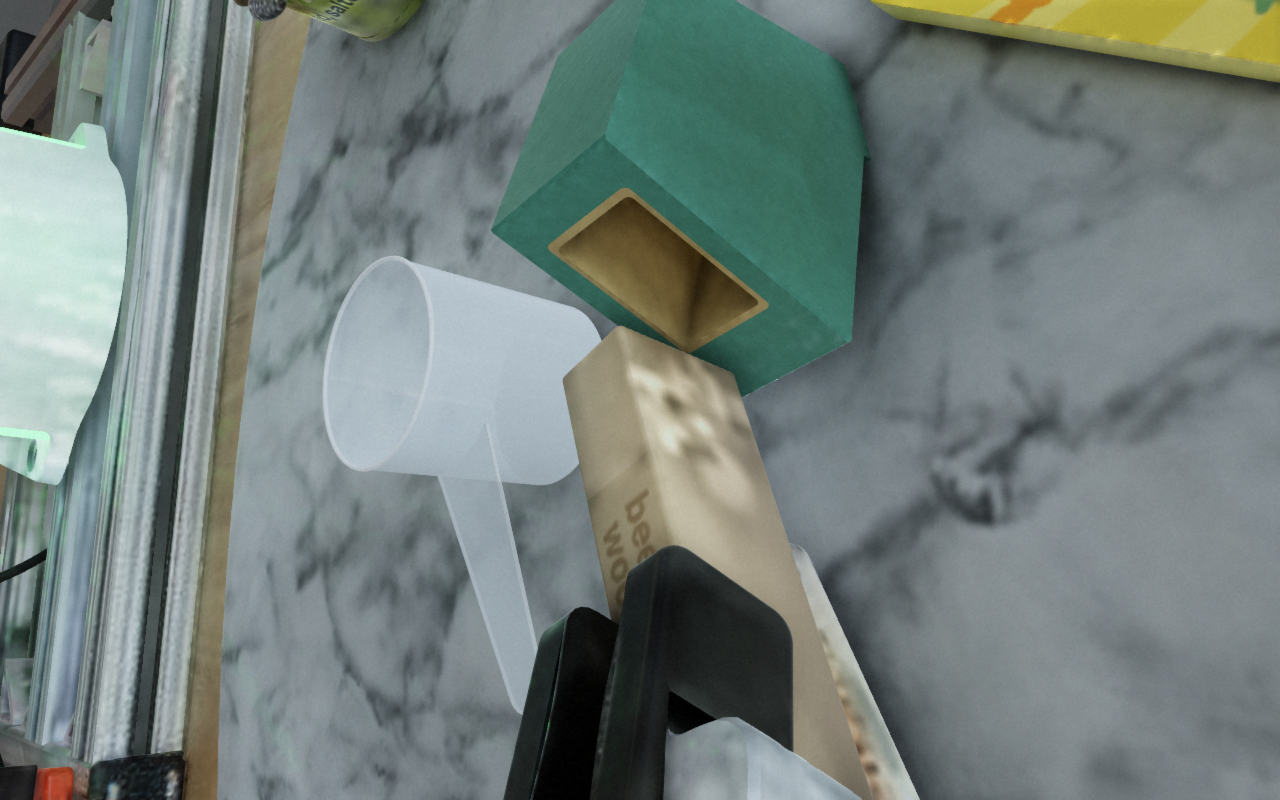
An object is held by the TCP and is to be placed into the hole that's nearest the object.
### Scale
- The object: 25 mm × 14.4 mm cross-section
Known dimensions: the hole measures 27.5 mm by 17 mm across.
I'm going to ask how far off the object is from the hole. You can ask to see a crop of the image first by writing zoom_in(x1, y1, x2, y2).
zoom_in(440, 50, 950, 560)
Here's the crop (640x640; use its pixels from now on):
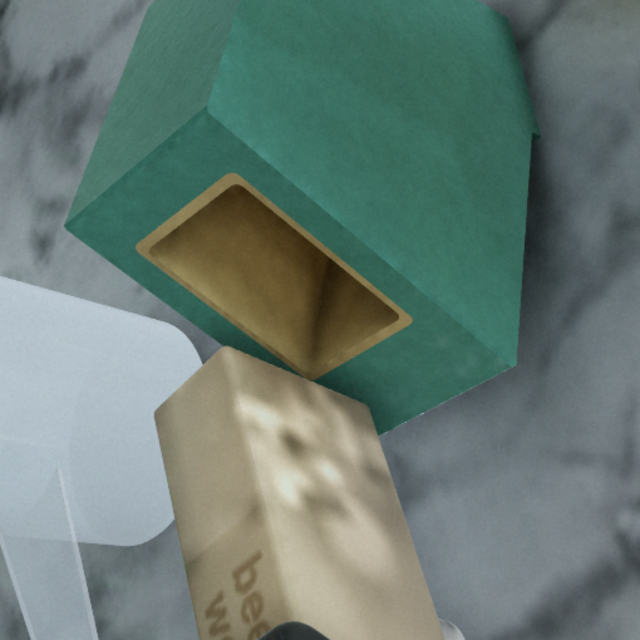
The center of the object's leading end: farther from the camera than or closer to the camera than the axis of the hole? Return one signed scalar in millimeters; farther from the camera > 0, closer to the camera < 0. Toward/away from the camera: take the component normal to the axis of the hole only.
13.0
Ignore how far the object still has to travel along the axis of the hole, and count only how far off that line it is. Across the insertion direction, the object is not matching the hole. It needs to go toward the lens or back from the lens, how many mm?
Toward the lens, 13.0 mm.
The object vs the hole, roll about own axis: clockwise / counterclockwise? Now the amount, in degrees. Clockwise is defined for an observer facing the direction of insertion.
1 degree counterclockwise
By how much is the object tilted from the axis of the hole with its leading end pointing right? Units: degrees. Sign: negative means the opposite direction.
-21
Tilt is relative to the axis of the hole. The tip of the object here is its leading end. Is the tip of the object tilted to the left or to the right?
The tip is tilted to the left.
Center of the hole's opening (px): (274, 284)
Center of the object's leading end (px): (262, 406)
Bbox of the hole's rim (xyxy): [145, 181, 402, 373]
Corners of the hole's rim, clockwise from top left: (145, 251), (236, 181), (402, 317), (307, 373)
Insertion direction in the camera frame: [0.17, -0.77, 0.61]
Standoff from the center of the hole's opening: 8.6 mm
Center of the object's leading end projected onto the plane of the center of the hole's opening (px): (273, 357)
